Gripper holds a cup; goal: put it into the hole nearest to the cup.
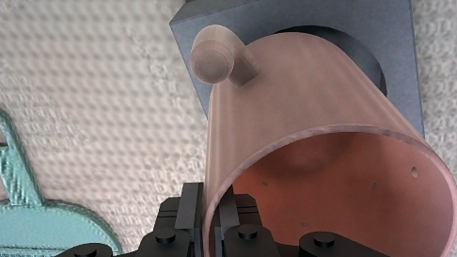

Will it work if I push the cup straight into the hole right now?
No. Tilt the cup's back end 11° to the left and 4° away from the viewer, pivoting on its leading end. Move the cup 10 mm to the right and 1 mm away from the viewer. Then push it straight in.
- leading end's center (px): (286, 108)
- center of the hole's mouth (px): (306, 102)
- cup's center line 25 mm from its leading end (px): (294, 132)
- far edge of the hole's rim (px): (301, 165)
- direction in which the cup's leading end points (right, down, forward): [-0.06, -0.53, 0.85]
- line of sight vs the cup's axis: 26°
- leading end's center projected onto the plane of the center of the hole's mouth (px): (286, 100)
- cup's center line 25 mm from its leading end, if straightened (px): (283, 136)
